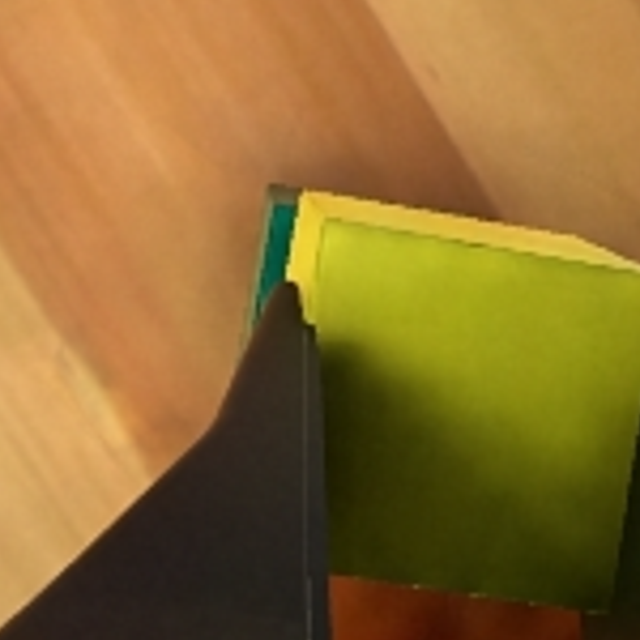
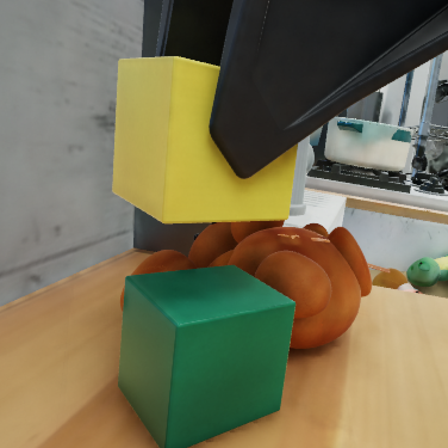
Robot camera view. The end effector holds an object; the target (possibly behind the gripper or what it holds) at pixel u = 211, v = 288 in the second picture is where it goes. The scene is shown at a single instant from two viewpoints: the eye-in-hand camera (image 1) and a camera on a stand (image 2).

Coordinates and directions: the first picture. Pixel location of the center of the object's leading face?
(417,349)
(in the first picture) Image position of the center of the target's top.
(376,347)
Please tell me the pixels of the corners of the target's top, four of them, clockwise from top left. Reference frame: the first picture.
(272,202), (519,242), (477,490), (229,455)
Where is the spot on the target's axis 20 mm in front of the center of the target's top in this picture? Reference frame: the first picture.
(397,387)
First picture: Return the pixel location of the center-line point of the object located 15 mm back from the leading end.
(441,381)
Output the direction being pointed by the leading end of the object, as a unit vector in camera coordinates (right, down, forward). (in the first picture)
[-0.10, 0.00, 0.99]
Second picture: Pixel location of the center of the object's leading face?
(200,206)
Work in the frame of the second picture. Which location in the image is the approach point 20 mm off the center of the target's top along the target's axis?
(220,206)
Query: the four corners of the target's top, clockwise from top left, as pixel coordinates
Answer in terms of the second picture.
(123,274), (234,263), (298,302), (177,325)
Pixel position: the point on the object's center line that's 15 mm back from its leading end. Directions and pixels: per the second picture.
(206,139)
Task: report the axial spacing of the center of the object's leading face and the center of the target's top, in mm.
20
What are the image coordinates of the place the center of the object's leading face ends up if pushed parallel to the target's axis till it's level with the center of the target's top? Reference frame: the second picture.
(192,288)
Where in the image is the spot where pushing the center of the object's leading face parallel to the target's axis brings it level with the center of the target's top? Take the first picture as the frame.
(394,314)
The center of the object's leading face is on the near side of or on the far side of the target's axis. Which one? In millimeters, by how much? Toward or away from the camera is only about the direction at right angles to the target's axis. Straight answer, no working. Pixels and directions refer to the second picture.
1 mm to the near side
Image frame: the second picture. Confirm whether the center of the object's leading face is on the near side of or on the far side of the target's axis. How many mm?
1 mm to the near side
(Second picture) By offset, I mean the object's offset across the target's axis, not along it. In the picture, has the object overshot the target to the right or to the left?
It has overshot to the left.
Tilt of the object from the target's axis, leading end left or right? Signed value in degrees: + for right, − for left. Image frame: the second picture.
1
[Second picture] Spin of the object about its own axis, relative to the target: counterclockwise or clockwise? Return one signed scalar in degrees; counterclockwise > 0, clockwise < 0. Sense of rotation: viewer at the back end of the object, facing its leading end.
-1
